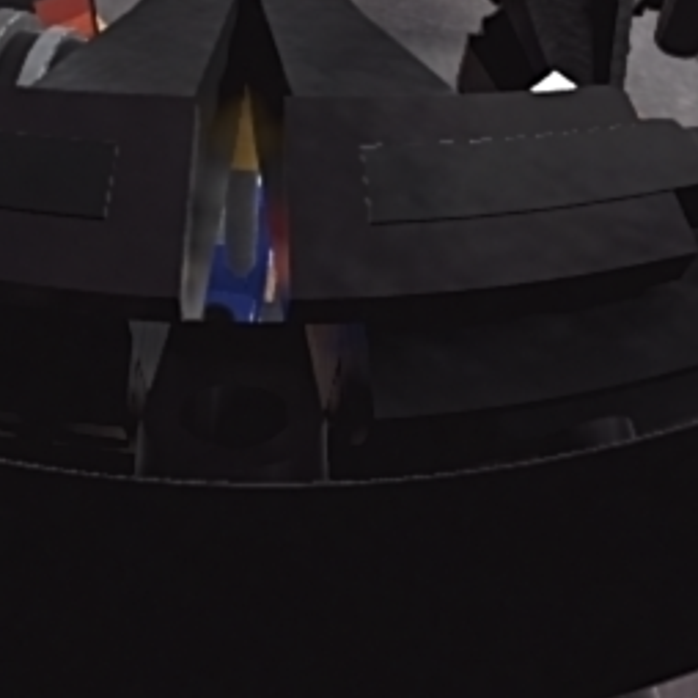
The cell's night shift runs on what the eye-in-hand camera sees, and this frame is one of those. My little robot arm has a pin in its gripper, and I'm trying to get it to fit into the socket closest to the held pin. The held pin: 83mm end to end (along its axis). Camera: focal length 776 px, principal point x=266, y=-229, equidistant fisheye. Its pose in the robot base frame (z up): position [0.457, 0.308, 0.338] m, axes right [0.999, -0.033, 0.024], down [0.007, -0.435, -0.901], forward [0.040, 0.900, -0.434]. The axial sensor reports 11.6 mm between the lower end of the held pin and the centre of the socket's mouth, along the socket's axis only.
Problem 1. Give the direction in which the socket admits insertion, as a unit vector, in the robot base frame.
[0.00, 0.00, -1.00]

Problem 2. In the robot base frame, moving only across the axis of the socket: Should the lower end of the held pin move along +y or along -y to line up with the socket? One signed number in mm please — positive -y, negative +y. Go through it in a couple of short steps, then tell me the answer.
Move right ≈ -6.0 mm, along [1.00, 0.02, 0.00]
Move to the far side ≈ -7.9 mm, along [-0.02, 1.00, 0.00]
y: -6.0 × 0.02 + -7.9 × 1.0 = -8.0 mm
=> 8.0

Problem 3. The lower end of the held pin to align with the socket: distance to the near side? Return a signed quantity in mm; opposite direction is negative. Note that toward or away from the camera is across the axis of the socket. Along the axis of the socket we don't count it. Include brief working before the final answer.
Lower end at x=240, y=270, socket at x=215, y=319
Gap along the axis ≈ 11.6 mm
Pushed straight in, it lands at x=240, y=290
Its miss has a component of 28.1 px to the far side
Scale that way ≈ 3.57 px/mm
Offset = 28.1 / 3.57 = 7.9 mm
=> 7.9

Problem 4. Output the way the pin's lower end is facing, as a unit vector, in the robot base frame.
[-0.01, -0.02, -1.00]

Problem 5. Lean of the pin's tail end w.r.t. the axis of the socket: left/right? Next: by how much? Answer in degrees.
0°

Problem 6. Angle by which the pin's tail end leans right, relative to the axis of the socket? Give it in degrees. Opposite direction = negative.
0

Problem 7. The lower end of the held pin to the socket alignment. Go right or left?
Left

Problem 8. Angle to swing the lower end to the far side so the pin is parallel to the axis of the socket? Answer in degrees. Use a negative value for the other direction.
1
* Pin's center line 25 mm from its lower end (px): x=240, y=214
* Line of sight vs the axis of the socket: 24°
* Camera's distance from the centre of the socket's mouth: 19.6 cm
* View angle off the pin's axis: 28°
